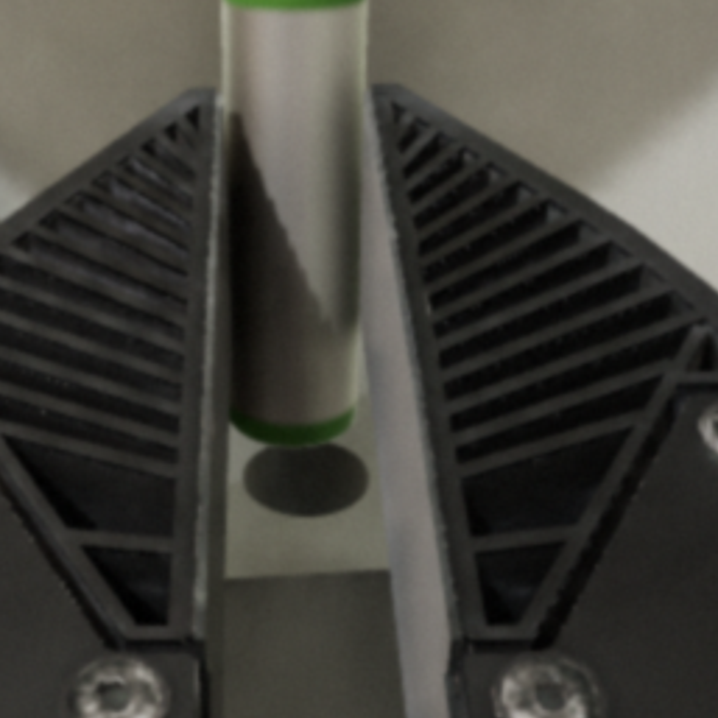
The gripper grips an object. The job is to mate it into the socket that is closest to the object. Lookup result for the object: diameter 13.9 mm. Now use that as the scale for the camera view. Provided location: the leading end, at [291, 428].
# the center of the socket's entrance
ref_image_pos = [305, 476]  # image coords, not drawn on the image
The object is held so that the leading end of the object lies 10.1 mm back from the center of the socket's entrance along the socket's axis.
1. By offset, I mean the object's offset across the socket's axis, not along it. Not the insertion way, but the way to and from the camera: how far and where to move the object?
4.7 mm farther from the camera

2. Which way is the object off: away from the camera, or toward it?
toward

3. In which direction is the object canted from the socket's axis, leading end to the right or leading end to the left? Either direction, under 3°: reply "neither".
neither

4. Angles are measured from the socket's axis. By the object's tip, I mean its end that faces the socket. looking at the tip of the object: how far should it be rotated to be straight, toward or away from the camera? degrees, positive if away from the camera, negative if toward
+6°

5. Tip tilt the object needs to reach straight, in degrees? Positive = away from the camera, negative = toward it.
+6°
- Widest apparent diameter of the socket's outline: 127 px
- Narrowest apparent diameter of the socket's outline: 77 px
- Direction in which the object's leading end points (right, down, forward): [0.01, 0.93, 0.37]
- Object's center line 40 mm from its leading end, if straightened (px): [291, 79]
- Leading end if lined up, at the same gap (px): [306, 404]
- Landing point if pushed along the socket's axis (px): [291, 501]
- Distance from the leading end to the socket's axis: 0.0050 m
